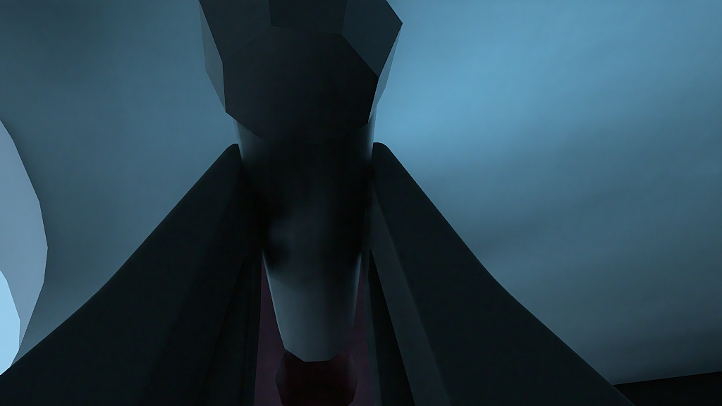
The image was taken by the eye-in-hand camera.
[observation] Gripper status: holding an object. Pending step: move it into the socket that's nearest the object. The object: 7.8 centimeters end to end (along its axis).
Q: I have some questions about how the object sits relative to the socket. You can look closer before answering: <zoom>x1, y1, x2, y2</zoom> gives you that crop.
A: <zoom>120, 6, 520, 406</zoom>
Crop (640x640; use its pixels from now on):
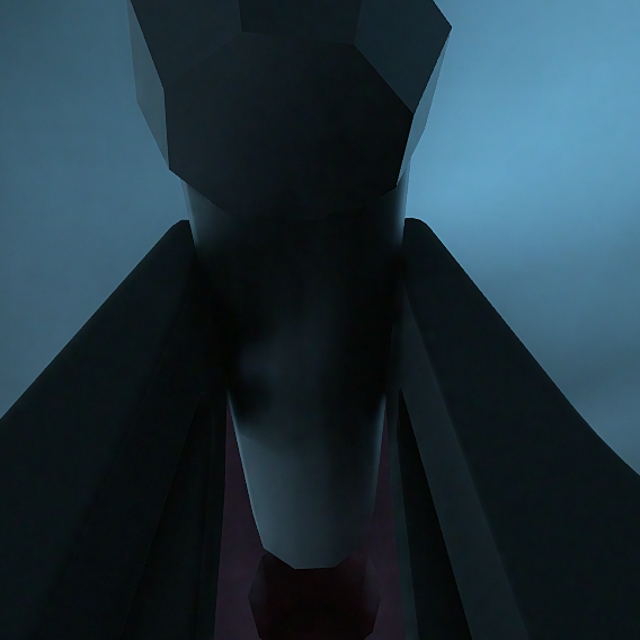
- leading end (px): (314, 510)
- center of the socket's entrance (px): (315, 593)
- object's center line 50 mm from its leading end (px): (306, 261)
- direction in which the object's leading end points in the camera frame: [-0.06, 0.60, 0.80]
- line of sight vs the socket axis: 17°
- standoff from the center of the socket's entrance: 23.8 mm
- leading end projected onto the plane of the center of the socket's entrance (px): (314, 572)
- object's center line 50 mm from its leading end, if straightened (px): (313, 258)

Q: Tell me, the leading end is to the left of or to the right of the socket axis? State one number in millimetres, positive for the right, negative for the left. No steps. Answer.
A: -0.3

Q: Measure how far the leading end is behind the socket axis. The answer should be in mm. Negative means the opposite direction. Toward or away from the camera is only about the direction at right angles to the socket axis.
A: 3.3
